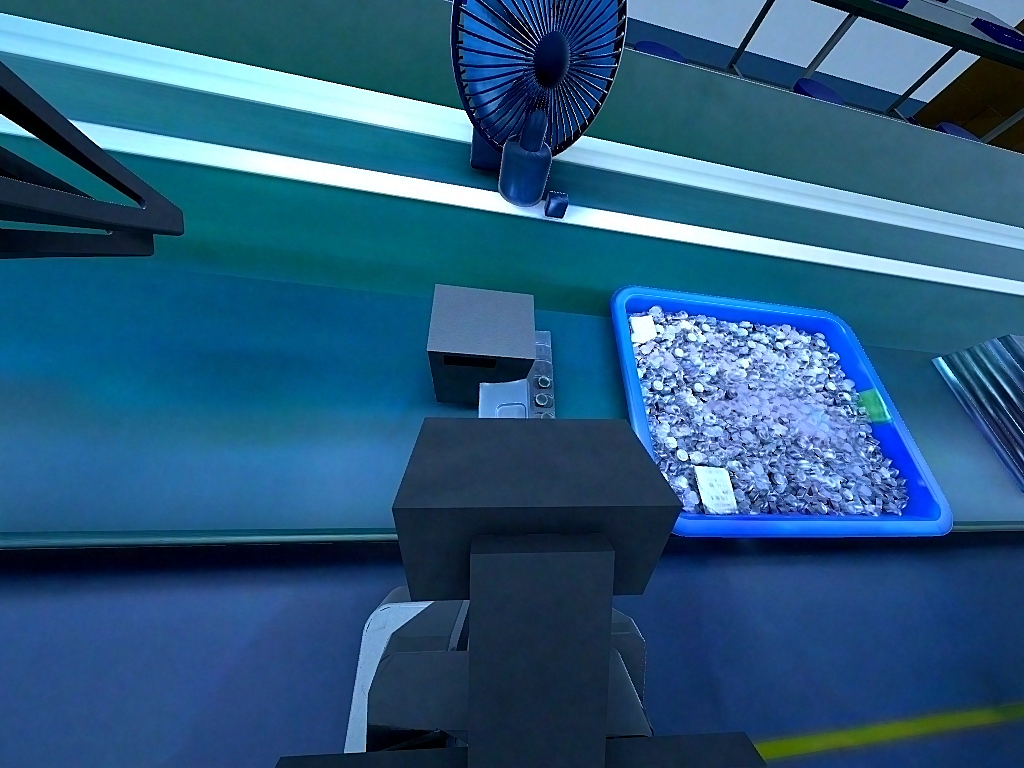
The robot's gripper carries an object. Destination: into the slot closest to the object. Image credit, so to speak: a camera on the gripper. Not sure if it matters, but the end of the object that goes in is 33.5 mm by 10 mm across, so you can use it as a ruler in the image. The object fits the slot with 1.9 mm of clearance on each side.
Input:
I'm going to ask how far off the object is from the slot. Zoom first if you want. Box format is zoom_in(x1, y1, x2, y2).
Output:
zoom_in(420, 300, 600, 480)
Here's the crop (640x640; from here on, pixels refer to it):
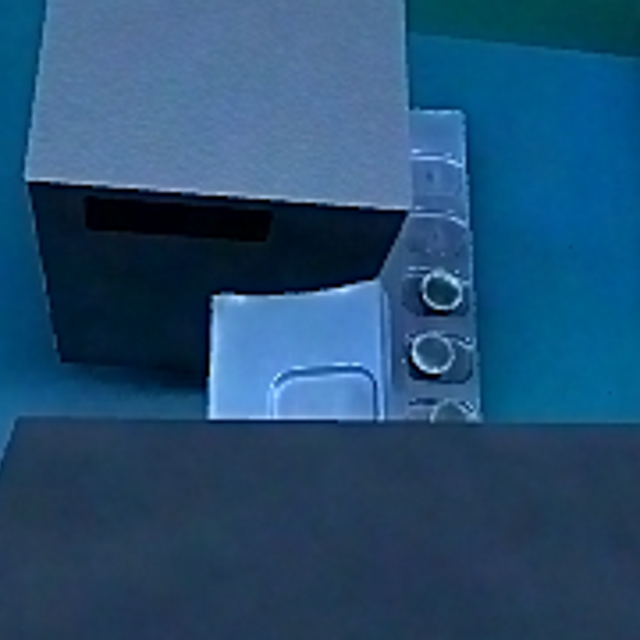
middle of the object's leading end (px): [300, 296]
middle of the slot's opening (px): [178, 220]
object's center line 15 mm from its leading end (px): [300, 368]
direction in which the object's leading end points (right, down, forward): [-0.01, -0.92, 0.40]
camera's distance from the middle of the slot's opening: 21.6 cm
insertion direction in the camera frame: [0.00, -0.91, 0.41]
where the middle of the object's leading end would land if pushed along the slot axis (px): [301, 222]
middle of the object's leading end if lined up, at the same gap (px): [173, 294]
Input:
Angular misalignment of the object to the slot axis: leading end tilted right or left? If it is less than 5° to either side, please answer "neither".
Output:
neither
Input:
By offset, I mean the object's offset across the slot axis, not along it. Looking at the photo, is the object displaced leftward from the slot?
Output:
No
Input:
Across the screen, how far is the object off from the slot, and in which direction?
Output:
24.8 mm to the right
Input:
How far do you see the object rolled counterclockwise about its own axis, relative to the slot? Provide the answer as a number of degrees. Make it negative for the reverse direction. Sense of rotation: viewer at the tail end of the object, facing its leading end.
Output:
21
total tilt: 1°
